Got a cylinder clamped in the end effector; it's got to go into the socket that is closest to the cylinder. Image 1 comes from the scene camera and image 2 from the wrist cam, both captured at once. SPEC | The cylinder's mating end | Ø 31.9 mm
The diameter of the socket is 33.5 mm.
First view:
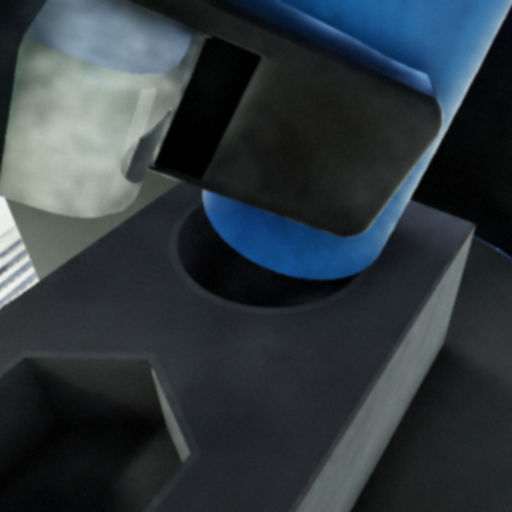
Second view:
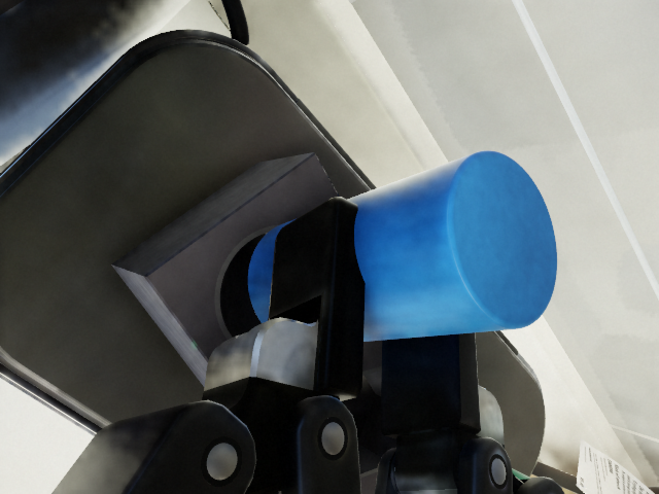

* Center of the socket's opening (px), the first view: [274, 238]
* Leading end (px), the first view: [296, 212]
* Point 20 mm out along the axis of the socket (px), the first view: [272, 139]
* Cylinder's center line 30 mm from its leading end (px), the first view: [352, 48]
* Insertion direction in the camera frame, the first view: [-0.09, 0.73, 0.67]
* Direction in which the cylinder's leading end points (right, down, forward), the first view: [-0.33, 0.68, 0.65]
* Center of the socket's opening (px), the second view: [281, 293]
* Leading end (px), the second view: [300, 283]
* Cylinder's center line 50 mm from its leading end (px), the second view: [461, 250]
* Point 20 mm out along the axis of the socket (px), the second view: [321, 304]
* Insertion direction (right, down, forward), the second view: [-0.53, -0.05, 0.85]
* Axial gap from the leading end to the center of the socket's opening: 6.4 mm
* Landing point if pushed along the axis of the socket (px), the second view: [288, 280]
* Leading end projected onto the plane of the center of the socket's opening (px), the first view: [296, 241]
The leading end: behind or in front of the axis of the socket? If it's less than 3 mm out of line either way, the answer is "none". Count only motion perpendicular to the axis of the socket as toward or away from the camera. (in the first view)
none
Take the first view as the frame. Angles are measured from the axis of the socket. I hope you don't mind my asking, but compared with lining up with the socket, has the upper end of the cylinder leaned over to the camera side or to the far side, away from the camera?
Camera side
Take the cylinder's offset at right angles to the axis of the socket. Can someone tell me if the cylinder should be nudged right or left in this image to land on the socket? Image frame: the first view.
It should be nudged left.
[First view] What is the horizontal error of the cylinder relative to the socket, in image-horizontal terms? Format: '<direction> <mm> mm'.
right 3.8 mm
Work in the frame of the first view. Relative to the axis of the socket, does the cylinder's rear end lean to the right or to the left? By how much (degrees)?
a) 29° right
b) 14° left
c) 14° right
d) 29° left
c
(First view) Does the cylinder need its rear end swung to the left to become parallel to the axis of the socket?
Yes
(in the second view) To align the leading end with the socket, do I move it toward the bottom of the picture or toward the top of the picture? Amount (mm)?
Down, 3.7 mm
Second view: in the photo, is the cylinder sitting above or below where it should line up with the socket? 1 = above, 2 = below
1
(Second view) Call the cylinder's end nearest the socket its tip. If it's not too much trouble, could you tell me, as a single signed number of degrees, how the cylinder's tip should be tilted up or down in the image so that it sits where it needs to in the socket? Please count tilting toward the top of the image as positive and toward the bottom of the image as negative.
+14°
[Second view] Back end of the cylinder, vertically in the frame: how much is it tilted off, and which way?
14°, up
